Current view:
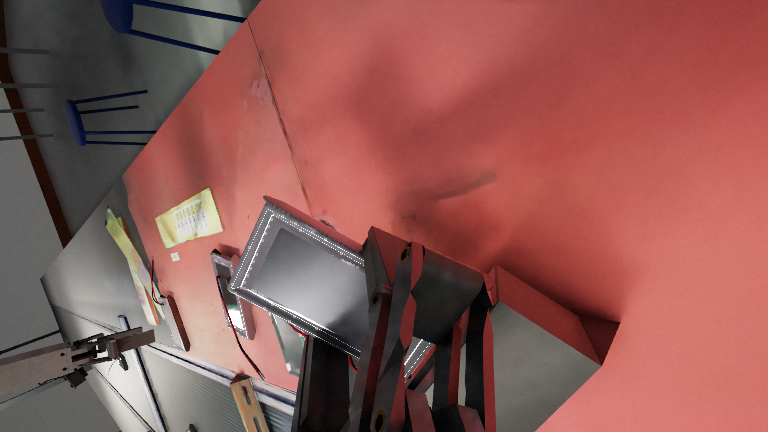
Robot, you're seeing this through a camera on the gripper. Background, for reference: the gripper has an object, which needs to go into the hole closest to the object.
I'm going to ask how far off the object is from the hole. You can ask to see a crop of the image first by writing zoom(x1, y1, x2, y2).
zoom(140, 22, 550, 432)
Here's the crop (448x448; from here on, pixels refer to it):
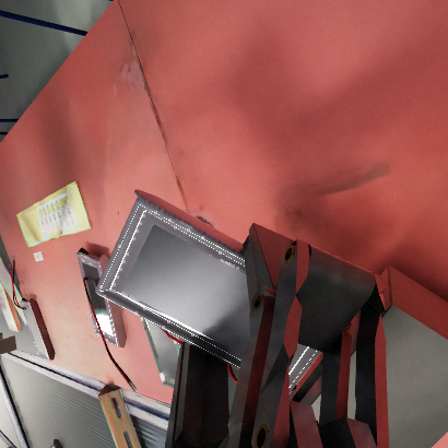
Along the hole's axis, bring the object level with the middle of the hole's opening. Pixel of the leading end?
(327, 354)
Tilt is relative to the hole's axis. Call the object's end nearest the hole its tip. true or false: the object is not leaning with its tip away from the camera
false
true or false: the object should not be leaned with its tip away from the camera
true
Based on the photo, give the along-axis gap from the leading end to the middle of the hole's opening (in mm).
2 mm
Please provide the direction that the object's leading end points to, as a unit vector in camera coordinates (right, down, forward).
[0.87, 0.49, 0.06]
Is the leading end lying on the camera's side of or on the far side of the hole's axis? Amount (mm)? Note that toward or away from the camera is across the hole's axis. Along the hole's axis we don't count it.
Hard to tell from this view: somewhere between 1 mm to the camera's side and 9 mm to the far side. A closer look or another angle would help.
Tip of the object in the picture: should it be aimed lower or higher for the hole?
lower
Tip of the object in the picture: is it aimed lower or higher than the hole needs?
higher
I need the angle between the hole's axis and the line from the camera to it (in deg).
78°
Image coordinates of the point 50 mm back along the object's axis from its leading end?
(236, 304)
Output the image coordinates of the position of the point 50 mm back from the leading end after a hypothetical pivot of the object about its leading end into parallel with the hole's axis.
(240, 296)
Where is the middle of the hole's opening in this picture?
(317, 372)
